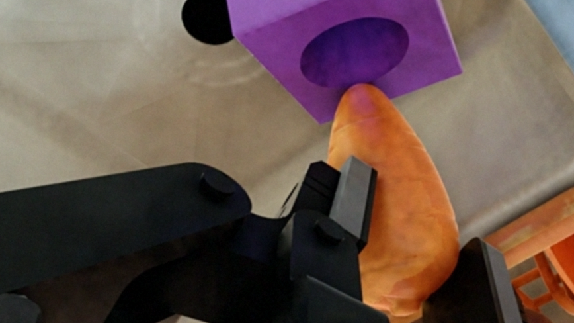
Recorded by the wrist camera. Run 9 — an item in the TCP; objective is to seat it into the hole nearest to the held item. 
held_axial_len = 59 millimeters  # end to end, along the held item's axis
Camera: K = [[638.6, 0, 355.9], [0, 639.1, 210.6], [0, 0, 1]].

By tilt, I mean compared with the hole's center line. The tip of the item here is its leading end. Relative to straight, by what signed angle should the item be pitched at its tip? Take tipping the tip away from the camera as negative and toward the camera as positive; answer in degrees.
-4°
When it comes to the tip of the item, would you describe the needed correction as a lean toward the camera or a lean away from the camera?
Away
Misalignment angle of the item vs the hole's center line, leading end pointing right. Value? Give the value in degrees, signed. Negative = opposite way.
2
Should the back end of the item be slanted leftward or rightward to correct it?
It should be slanted rightward.
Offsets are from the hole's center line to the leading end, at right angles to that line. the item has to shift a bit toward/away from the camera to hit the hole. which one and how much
toward, 13.9 mm
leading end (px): [360, 86]
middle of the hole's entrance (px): [355, 55]
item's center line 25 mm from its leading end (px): [379, 177]
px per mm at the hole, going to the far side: 2.4
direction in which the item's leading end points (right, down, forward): [-0.19, -0.94, 0.27]
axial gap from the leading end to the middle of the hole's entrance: 0.3 mm
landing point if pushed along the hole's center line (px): [360, 85]
